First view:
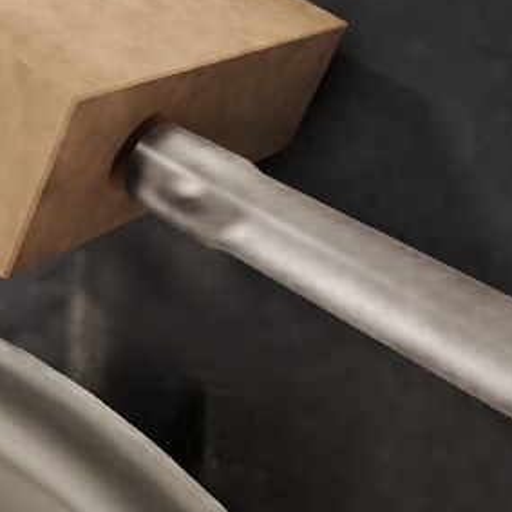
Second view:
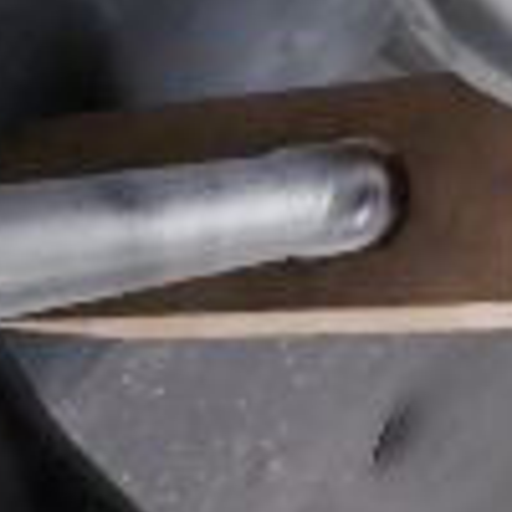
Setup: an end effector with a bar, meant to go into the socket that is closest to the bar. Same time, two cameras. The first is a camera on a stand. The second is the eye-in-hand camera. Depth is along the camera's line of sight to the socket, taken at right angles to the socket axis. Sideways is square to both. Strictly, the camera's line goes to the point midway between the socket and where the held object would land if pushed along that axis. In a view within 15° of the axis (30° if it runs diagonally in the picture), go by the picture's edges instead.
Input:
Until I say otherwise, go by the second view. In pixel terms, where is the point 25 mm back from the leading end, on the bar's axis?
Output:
(253, 205)

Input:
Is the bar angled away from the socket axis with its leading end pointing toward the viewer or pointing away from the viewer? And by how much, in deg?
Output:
10 degrees away

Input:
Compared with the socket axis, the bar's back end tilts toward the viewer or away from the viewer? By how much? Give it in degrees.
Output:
10 degrees toward

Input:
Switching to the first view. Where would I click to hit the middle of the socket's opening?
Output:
(140, 155)

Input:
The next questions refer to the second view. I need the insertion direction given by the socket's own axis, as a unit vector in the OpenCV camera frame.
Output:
[0.56, 0.30, 0.77]

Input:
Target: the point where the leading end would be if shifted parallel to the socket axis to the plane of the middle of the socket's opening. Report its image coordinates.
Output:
(361, 195)

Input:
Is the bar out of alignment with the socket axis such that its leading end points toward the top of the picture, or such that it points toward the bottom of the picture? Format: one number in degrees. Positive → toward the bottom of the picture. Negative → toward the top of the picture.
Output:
-9

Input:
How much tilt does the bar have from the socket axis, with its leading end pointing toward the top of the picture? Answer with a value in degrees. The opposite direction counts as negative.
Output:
9

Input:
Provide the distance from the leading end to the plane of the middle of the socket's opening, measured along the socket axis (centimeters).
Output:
0.30

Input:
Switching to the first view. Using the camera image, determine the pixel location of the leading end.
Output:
(156, 165)

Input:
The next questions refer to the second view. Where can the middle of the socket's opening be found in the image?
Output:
(358, 192)

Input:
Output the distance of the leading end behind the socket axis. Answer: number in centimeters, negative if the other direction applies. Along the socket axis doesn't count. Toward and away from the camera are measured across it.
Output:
-0.05

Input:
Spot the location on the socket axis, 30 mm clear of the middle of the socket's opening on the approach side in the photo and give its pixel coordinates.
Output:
(217, 159)

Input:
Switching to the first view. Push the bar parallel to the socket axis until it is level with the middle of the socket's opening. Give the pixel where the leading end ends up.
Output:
(140, 153)

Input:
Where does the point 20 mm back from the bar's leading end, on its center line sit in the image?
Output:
(272, 228)

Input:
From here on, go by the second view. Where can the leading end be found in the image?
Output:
(348, 192)

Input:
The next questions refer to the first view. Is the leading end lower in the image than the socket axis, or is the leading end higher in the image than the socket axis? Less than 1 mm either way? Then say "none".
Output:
none
